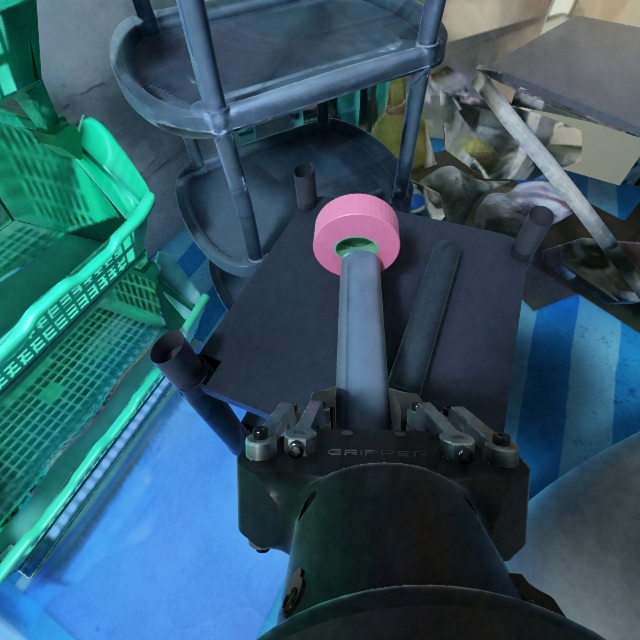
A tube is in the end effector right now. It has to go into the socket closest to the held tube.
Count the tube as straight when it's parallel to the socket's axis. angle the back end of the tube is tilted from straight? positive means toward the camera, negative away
+9°

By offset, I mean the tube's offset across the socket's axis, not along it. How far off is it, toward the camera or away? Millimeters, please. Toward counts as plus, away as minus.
-10 mm

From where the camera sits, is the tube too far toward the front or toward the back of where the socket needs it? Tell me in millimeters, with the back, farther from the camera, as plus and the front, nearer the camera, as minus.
+10 mm

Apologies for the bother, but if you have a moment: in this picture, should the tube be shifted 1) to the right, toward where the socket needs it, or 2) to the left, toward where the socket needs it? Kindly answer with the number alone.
2
